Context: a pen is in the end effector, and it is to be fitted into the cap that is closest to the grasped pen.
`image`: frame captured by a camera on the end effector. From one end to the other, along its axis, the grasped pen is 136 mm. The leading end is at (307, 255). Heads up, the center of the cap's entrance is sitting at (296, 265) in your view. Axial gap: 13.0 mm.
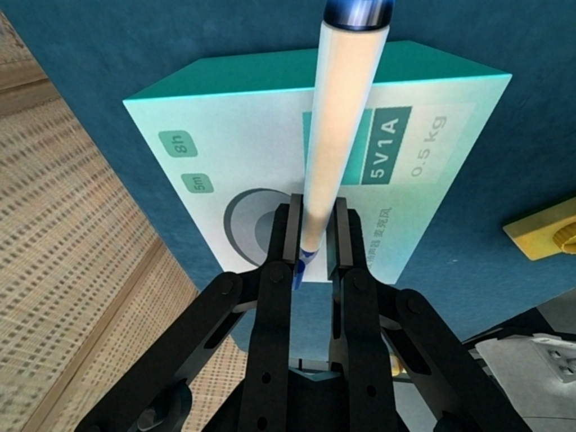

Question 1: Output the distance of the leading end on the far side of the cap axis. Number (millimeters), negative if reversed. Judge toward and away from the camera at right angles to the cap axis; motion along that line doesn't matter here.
3
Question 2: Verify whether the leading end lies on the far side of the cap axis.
yes
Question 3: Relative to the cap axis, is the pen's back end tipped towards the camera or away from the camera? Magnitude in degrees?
towards, 12°
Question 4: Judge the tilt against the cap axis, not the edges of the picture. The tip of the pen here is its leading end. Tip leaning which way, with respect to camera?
Away from the camera.
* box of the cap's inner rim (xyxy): [288, 258, 304, 273]
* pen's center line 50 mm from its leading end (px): (314, 219)
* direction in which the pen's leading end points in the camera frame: [0.00, 0.55, 0.83]
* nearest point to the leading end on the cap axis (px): (298, 256)
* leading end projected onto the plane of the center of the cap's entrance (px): (305, 264)
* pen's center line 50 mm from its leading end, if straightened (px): (318, 206)
